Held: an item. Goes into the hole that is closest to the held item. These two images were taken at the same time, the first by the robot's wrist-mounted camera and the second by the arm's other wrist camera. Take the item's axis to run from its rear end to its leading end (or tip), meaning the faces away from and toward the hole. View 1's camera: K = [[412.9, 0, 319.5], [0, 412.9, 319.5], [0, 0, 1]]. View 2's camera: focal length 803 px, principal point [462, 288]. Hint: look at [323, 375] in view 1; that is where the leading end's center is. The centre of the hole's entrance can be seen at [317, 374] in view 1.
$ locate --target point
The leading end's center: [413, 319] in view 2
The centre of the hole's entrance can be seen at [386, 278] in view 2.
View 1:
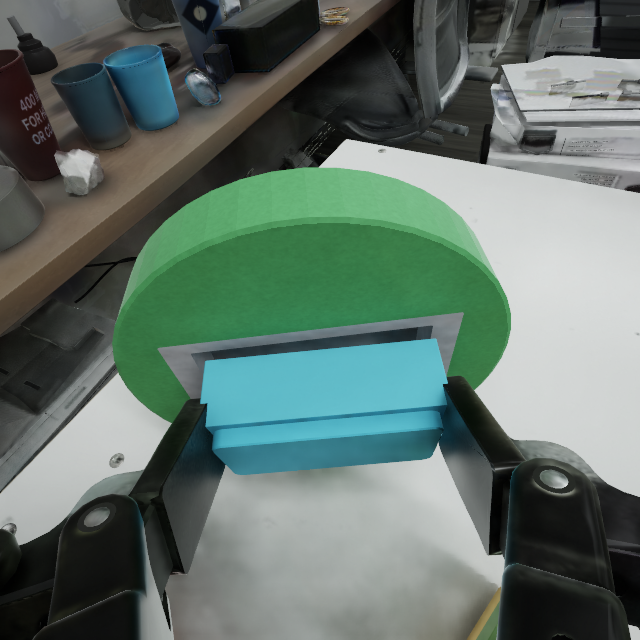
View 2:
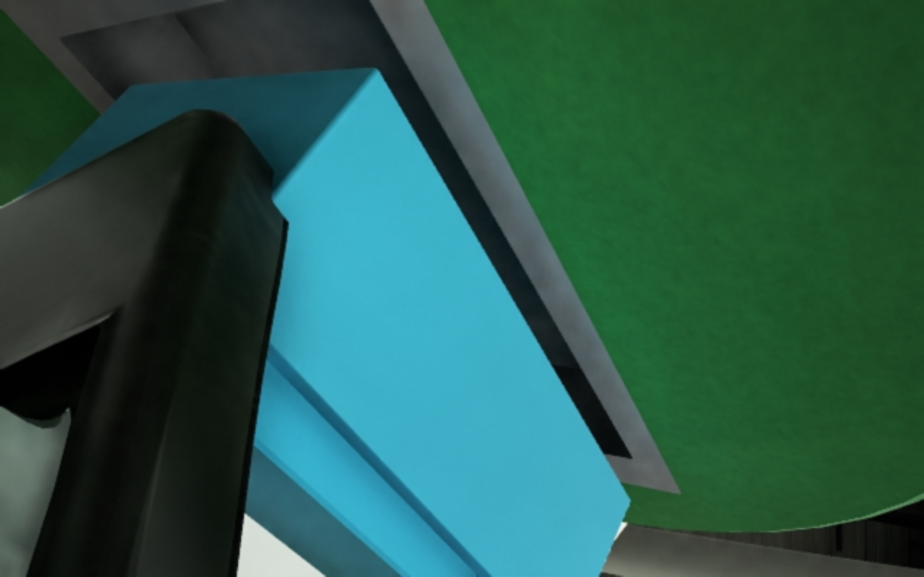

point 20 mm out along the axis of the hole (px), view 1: [322, 433]
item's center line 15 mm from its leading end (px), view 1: [327, 423]
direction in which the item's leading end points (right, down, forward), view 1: [-0.06, -0.82, 0.57]
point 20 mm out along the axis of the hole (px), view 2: [297, 437]
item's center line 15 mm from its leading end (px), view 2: [337, 438]
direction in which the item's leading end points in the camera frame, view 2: [0.47, -0.76, 0.45]
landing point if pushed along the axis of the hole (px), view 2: [427, 293]
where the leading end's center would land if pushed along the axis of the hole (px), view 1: [322, 366]
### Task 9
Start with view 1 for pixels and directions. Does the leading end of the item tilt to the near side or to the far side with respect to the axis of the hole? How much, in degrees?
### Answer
near side, 5°
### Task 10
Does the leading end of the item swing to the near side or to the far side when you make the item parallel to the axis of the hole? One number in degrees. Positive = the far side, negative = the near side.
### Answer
5
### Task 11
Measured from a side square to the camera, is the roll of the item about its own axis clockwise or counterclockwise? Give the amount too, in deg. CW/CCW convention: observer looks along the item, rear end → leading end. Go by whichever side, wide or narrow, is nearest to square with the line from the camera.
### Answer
counterclockwise, 3°
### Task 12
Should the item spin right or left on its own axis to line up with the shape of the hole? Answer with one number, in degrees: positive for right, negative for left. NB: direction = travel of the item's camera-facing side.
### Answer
0
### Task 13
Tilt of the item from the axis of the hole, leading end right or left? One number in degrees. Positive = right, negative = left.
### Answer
1
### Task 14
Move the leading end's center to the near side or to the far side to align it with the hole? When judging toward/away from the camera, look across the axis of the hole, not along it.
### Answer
far side
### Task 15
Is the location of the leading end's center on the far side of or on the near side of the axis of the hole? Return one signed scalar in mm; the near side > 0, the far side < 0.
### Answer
4.5
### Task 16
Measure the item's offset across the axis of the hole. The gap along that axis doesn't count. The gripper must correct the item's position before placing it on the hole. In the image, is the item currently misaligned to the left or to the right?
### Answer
To the right
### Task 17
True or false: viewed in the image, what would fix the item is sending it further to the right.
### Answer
False
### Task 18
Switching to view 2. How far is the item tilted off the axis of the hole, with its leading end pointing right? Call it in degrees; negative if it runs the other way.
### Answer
4
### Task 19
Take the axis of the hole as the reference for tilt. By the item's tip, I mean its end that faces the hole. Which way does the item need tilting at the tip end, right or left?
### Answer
Left
